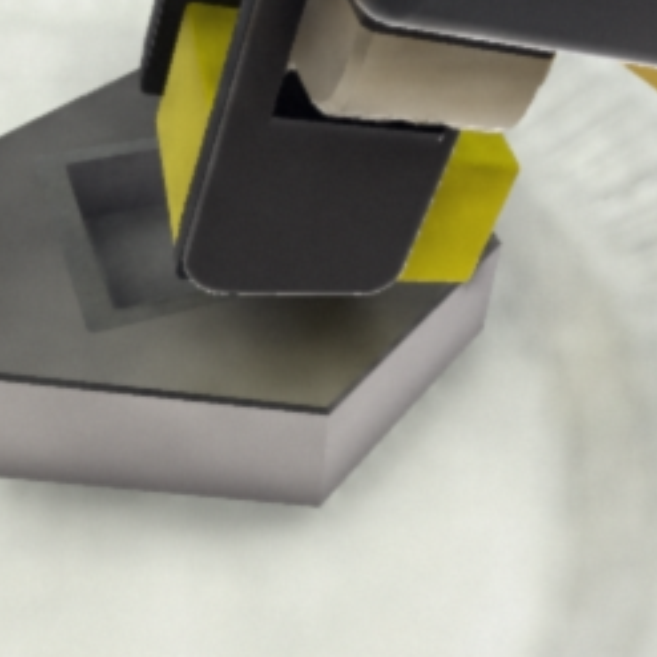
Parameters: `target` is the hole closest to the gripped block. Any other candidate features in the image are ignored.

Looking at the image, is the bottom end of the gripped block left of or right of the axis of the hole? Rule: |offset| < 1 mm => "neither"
Right

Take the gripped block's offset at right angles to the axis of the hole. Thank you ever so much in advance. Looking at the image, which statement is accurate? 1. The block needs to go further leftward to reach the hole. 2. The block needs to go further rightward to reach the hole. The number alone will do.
1

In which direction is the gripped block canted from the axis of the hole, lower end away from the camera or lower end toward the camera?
Toward

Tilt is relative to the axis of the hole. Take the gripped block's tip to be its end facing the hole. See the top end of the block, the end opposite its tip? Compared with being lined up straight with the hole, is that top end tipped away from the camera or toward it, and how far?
Away from the camera, 2 degrees.

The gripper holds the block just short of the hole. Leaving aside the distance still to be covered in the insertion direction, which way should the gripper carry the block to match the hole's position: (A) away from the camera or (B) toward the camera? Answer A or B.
A

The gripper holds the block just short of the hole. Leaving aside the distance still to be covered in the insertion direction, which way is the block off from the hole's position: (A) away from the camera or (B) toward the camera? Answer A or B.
B

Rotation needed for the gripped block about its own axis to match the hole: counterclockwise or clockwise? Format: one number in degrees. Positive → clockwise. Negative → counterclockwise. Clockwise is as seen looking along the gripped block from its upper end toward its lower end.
-9

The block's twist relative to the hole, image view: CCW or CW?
CW

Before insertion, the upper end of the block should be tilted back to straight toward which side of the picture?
Left

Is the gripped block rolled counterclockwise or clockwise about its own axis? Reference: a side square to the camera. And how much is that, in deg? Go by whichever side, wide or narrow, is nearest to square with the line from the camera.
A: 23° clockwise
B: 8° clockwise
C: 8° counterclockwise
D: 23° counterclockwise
D
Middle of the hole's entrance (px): (227, 204)
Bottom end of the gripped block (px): (311, 202)
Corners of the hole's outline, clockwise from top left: (63, 164), (314, 122), (390, 244), (113, 311)
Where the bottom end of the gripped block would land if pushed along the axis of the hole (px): (304, 297)
